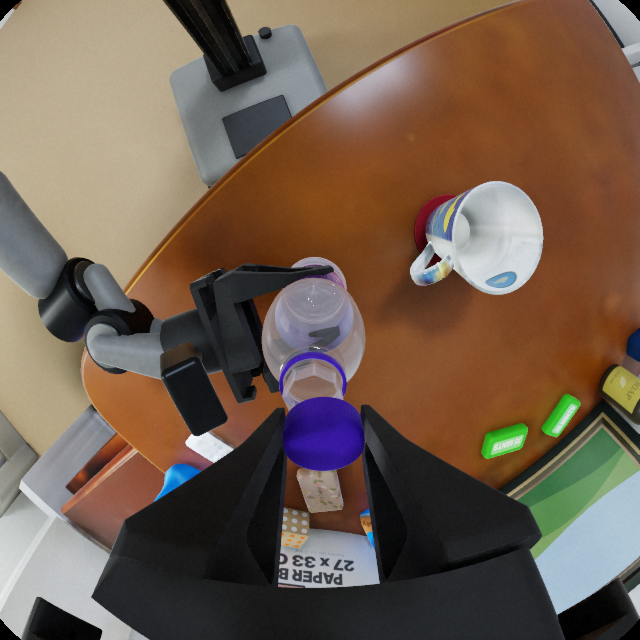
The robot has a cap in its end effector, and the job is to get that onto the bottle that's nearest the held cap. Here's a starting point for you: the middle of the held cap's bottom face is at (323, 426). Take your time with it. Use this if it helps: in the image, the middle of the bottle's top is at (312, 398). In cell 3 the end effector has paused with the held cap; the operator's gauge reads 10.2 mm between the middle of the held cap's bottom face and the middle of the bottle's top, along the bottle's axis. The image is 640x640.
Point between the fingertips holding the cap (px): (323, 418)
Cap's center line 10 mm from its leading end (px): (323, 445)
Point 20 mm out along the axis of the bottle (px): (312, 430)
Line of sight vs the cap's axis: 44°
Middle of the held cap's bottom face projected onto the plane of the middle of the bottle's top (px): (322, 410)
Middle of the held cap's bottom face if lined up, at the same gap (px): (312, 414)
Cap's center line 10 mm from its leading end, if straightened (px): (323, 443)
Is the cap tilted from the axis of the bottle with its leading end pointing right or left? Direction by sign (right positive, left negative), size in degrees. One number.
0
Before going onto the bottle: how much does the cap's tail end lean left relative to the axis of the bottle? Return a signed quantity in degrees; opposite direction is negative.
0
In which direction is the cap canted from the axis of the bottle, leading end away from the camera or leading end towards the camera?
Towards
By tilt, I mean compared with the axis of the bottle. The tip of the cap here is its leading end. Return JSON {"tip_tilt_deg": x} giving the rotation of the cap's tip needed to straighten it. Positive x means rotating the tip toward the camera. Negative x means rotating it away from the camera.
{"tip_tilt_deg": -5}
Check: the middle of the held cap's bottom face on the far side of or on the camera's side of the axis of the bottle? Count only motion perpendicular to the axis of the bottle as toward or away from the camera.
Far side
